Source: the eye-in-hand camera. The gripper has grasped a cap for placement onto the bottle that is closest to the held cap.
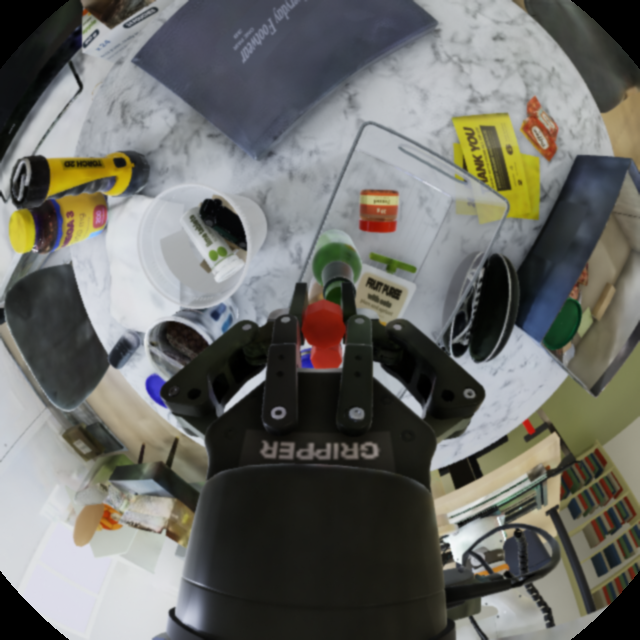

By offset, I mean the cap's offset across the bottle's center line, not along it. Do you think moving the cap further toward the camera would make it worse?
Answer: Yes
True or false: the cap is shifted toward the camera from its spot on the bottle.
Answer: True
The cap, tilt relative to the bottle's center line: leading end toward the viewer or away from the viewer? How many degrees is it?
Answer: 3.3° away
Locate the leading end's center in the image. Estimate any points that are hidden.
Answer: (324, 319)
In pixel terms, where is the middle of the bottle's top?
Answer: (340, 300)
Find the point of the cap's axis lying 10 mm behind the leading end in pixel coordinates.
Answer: (323, 326)
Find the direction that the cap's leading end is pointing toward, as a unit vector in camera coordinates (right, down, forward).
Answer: [0.03, -0.38, 0.92]
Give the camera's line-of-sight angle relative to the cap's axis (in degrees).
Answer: 22.6
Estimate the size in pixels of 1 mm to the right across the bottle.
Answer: 1.5
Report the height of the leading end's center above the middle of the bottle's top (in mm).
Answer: 32
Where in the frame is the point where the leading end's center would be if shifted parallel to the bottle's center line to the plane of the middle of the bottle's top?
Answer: (324, 299)
